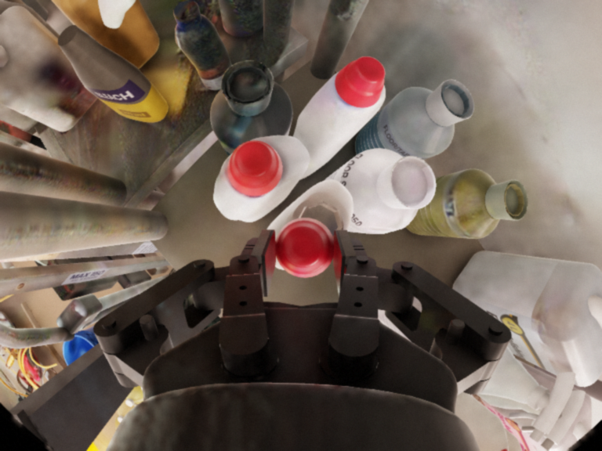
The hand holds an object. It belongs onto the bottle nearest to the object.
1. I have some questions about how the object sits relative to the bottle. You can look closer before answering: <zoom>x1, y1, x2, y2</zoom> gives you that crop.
<zoom>240, 150, 410, 320</zoom>
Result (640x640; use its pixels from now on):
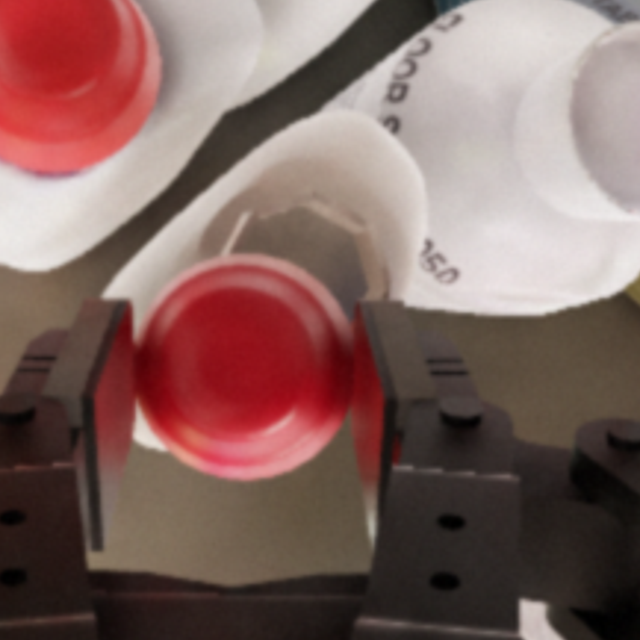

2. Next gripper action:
Swing the object's tail end 9° right and 5° toward the bottom of the picture, pivoting on its leading end. Shift the object 11 mm right and 13 mm toward the top of the picture. Then slide it straight on.

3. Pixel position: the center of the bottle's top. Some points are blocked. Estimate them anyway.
[307, 281]

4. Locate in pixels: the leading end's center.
[244, 366]

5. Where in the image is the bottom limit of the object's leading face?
[243, 479]

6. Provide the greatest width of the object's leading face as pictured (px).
225 px

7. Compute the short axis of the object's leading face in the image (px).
222 px

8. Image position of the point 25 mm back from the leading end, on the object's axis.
[237, 364]

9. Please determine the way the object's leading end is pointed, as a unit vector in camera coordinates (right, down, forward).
[0.05, 0.09, 1.00]

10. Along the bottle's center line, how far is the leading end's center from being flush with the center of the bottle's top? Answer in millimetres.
Hard to tell from nearly end-on: about 0 to 13 mm. A look from the side would help.

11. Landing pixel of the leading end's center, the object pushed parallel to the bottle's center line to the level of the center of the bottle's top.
[241, 364]
